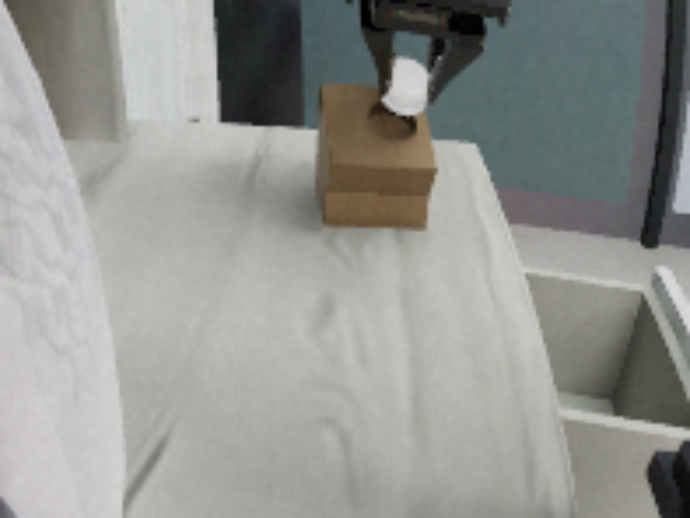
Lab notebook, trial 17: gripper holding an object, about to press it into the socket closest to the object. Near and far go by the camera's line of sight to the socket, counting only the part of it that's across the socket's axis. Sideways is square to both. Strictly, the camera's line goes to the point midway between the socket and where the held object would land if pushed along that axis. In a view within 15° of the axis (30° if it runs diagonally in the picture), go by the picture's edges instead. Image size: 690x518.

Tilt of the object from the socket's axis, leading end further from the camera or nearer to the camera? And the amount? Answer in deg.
0 deg
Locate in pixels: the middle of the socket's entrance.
(391, 120)
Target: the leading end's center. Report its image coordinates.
(403, 97)
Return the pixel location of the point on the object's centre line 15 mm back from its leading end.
(406, 80)
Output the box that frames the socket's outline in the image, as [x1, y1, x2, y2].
[367, 100, 416, 141]
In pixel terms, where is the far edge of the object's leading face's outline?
(406, 80)
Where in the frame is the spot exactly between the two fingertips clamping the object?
(404, 89)
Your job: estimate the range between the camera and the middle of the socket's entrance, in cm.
57.7 cm
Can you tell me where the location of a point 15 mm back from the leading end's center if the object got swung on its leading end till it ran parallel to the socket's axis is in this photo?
(406, 80)
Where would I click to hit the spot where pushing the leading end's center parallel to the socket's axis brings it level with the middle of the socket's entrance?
(400, 111)
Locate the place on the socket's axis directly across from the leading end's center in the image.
(394, 106)
